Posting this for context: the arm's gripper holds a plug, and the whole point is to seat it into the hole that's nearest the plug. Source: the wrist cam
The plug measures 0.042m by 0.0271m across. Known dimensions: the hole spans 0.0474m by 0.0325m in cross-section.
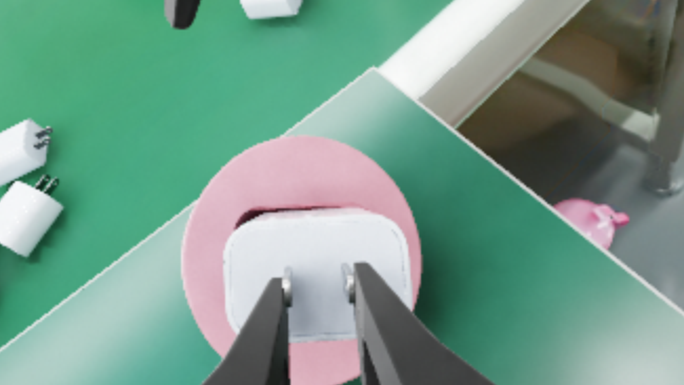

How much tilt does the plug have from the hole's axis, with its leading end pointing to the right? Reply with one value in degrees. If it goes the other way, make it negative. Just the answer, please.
14.2

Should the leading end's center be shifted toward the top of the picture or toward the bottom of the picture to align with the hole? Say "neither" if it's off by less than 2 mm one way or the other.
neither

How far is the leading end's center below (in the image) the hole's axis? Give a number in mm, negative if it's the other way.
-0.2

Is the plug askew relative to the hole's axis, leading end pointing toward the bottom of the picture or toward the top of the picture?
up

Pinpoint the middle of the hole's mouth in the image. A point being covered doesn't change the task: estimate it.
(308, 255)

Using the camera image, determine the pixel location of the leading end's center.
(314, 255)

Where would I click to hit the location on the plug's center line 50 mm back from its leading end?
(318, 284)

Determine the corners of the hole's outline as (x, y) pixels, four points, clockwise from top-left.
(231, 207), (373, 199), (384, 302), (236, 318)

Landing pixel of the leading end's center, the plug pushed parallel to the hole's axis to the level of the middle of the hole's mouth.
(308, 254)

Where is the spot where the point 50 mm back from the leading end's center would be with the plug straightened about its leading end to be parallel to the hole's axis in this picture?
(375, 256)
